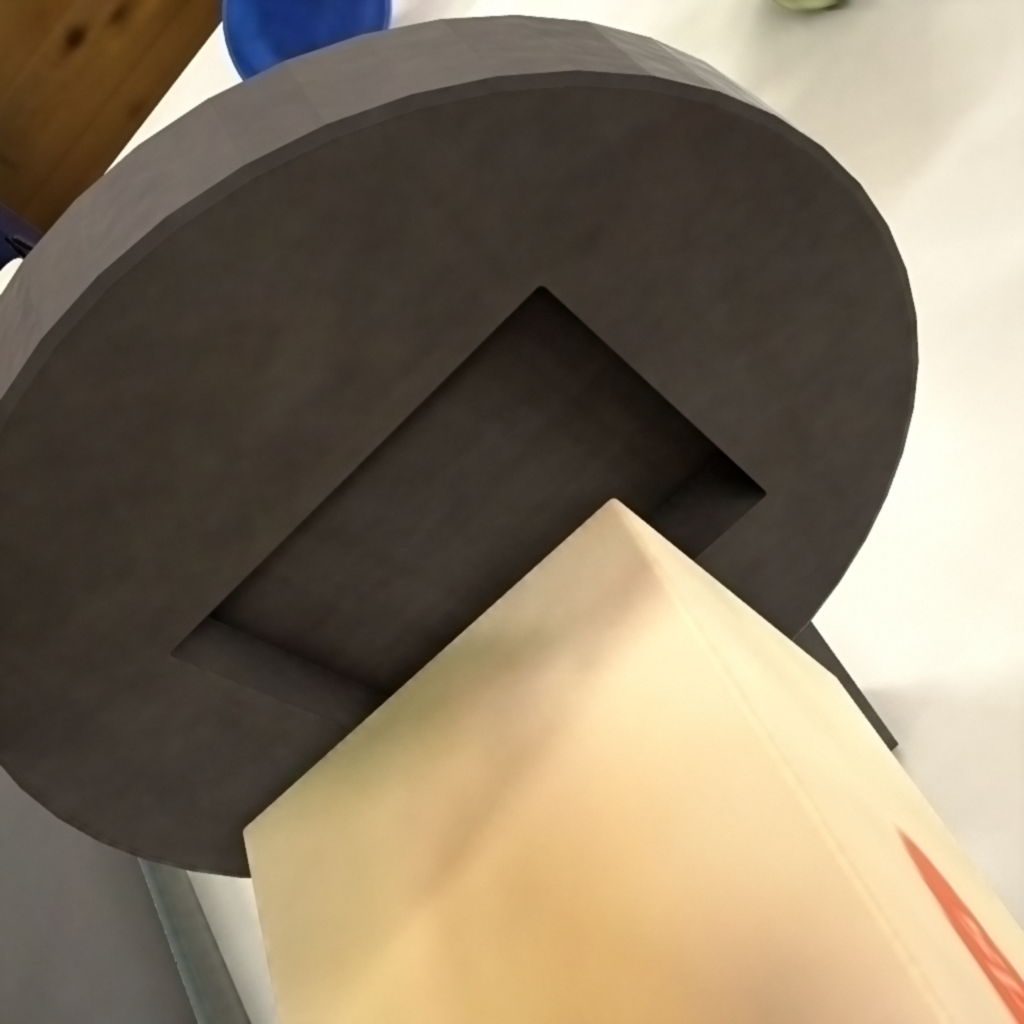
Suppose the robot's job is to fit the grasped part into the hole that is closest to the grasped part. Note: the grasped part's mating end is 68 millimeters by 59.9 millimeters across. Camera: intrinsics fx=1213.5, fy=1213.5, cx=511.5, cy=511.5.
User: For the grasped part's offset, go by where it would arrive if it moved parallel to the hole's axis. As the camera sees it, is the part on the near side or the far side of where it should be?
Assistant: the far side

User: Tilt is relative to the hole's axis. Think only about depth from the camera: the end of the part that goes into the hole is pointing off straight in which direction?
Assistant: Away from the camera

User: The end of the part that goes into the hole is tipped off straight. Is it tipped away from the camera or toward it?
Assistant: away

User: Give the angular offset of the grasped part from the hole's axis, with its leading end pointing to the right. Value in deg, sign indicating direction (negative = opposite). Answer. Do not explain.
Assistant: 3

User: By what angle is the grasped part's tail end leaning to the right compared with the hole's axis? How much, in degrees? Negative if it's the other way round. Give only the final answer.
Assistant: -3

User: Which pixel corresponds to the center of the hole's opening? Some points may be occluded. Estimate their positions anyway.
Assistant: (491, 567)

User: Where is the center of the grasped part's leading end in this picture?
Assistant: (556, 747)

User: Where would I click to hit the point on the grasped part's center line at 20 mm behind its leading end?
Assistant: (609, 860)

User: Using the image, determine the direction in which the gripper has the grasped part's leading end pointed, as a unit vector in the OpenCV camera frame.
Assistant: [-0.32, -0.60, 0.74]

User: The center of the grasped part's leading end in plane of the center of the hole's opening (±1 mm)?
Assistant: no

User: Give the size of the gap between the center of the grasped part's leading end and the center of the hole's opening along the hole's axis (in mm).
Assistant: 20

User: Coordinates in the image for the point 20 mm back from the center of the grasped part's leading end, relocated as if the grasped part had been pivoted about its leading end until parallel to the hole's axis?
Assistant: (618, 861)

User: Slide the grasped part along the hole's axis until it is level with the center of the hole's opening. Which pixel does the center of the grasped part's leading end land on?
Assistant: (505, 651)
